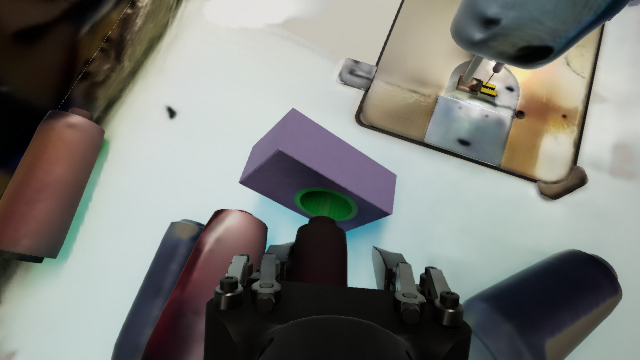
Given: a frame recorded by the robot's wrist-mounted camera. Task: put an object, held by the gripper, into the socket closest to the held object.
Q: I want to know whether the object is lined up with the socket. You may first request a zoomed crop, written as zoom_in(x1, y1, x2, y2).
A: zoom_in(250, 180, 390, 320)
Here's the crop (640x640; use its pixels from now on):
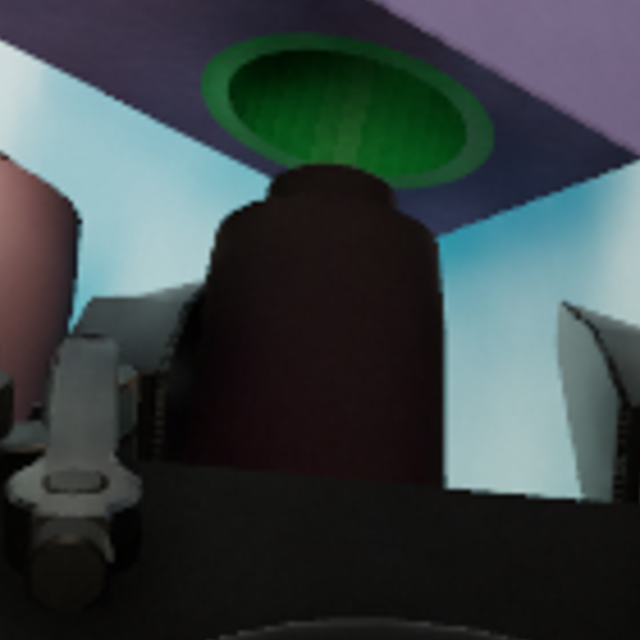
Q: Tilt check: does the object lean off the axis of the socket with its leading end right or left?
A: left
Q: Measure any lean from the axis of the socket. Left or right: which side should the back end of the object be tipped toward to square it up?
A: Left
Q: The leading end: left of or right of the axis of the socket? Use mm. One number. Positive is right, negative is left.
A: 0.3
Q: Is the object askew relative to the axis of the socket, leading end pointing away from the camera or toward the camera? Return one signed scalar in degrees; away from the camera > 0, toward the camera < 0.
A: 1
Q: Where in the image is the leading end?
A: (331, 189)
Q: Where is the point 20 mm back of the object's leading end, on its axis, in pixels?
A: (322, 318)
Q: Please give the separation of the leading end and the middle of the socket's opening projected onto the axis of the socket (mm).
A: 12.2
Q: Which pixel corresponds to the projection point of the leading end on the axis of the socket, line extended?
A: (329, 188)
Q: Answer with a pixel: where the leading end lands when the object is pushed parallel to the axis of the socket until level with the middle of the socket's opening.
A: (348, 117)
